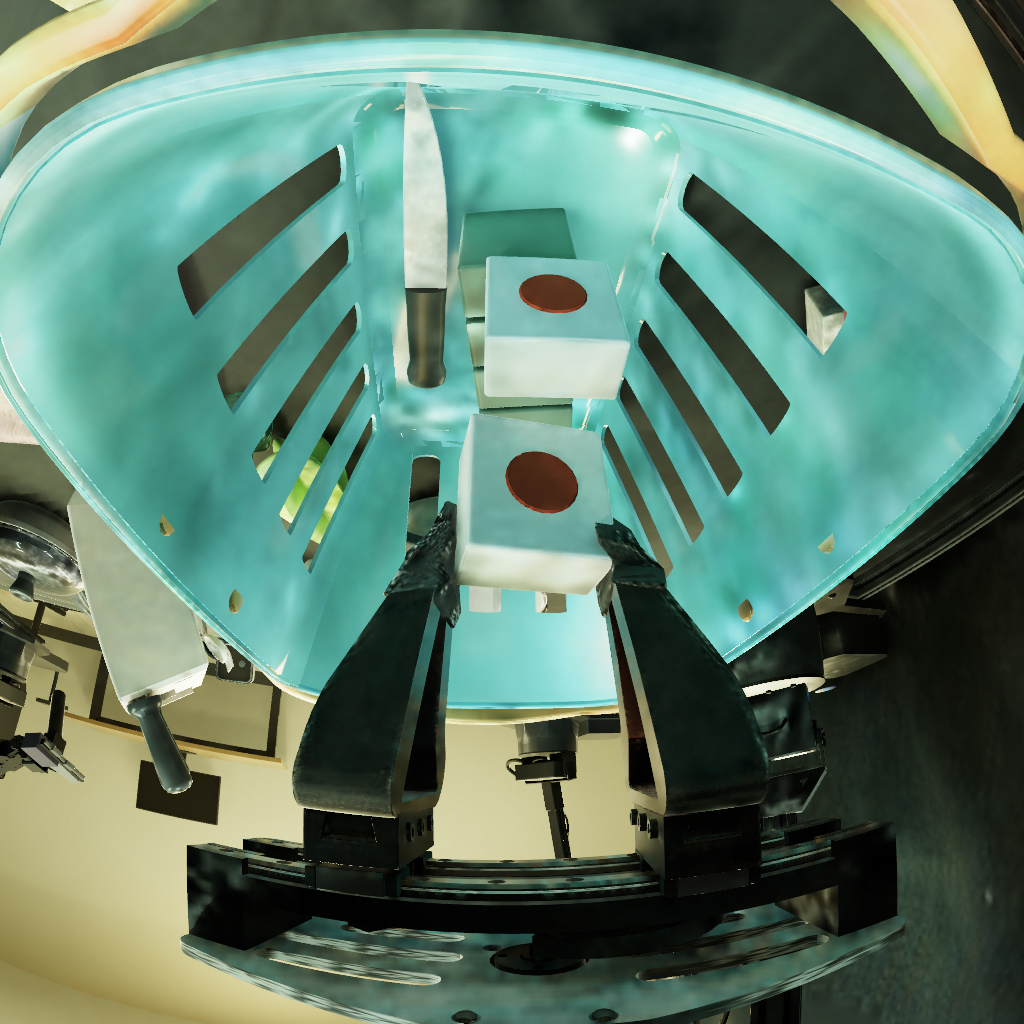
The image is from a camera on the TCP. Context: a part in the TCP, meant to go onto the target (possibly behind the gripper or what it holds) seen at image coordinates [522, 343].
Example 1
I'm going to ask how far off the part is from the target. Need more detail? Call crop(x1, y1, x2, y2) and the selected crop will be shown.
crop(340, 240, 780, 680)
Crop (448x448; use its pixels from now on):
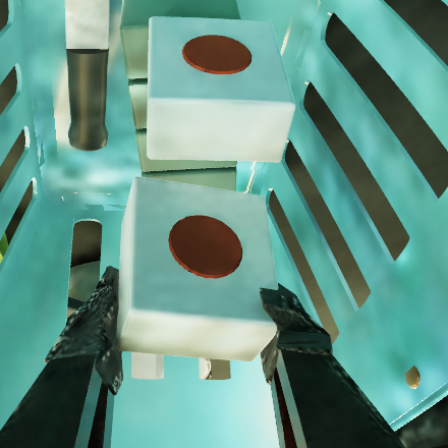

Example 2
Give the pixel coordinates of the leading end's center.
(191, 208)

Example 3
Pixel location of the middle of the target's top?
(185, 105)

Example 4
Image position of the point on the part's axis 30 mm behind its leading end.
(196, 306)

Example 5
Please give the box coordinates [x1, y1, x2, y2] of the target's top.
[126, 78, 241, 130]

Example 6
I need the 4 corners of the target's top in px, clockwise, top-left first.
(126, 85), (241, 78), (239, 125), (133, 130)

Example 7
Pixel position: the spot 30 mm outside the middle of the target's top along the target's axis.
(189, 171)

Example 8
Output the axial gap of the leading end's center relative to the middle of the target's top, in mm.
44 mm

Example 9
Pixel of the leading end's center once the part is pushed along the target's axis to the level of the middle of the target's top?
(185, 103)

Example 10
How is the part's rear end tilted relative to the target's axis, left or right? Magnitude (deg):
0 deg

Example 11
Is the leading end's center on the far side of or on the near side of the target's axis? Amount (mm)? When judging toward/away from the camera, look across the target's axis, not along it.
near side, 1 mm

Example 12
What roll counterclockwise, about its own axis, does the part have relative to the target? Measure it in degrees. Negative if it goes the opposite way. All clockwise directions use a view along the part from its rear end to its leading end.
-17

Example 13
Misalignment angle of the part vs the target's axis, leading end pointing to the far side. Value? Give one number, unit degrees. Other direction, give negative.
1

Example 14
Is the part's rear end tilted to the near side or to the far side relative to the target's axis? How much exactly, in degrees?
near side, 1 deg

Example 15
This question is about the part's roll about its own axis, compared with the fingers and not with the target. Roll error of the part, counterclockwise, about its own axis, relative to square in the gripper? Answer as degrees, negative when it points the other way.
-18
